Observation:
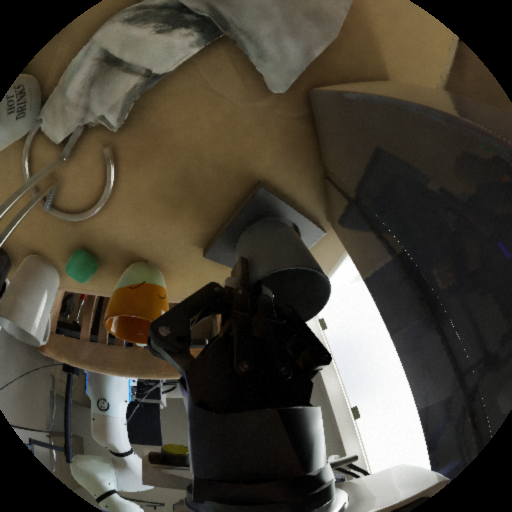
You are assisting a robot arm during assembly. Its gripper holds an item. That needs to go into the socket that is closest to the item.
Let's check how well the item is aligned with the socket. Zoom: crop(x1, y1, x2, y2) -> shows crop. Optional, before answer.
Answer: crop(180, 160, 360, 340)
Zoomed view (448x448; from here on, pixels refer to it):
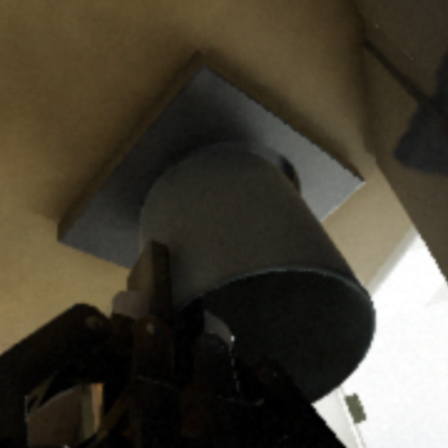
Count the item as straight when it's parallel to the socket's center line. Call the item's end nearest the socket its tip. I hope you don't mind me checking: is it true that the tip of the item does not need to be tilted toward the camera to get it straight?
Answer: No
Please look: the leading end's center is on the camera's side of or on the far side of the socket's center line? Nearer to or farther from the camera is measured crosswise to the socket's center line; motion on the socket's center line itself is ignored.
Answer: Camera's side
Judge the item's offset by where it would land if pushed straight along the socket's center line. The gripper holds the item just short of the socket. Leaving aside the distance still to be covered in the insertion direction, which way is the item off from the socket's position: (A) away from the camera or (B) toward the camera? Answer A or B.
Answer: B
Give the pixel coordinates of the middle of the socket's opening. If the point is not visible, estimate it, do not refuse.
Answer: (222, 210)
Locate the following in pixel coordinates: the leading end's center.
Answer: (219, 219)
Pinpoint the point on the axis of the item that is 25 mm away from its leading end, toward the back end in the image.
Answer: (230, 250)
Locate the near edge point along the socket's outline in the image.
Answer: (200, 147)
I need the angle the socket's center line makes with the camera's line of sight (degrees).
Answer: 45
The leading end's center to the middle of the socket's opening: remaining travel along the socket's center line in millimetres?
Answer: 11 mm
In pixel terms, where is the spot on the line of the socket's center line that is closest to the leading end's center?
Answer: (228, 225)
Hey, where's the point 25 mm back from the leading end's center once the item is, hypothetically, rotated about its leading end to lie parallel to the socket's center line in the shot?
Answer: (232, 256)
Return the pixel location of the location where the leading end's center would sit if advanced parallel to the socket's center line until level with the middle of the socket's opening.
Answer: (214, 204)
